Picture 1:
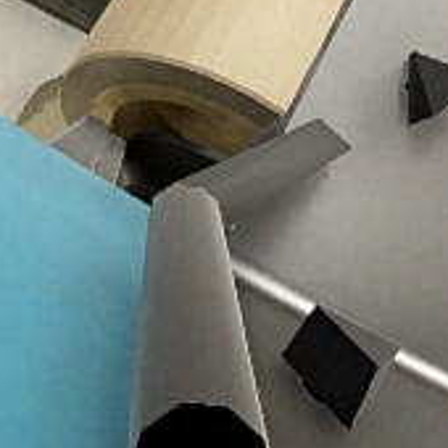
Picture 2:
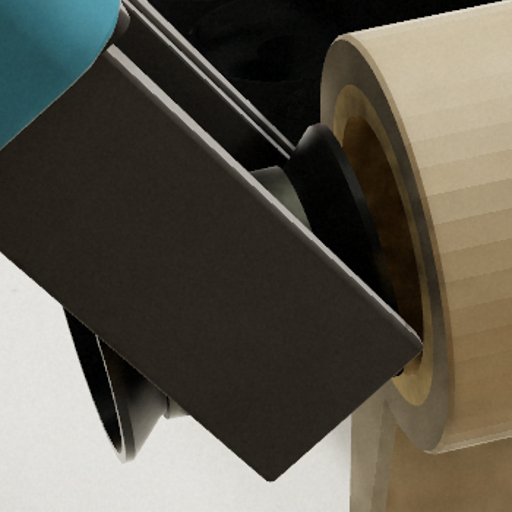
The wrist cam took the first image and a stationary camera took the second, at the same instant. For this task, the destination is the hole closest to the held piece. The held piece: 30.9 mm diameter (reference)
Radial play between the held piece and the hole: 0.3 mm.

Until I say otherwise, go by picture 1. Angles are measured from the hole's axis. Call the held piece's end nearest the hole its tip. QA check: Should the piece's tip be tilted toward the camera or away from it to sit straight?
The tip should be tilted 6° away from the camera.

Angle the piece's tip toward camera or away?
away

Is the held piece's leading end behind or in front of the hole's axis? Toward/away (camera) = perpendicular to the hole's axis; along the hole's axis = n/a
In front
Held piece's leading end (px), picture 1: (215, 192)
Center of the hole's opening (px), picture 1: (204, 167)
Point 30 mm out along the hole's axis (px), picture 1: (114, 338)
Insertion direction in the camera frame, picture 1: [0.38, -0.71, 0.59]
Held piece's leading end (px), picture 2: (358, 249)
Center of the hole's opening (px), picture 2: (381, 245)
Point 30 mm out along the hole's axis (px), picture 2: (137, 298)
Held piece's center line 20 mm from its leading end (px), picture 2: (197, 299)
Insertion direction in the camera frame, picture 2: [0.96, -0.20, 0.19]
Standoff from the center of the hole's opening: 3.6 mm
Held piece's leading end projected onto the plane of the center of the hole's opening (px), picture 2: (388, 242)
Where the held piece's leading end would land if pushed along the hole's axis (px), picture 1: (225, 173)
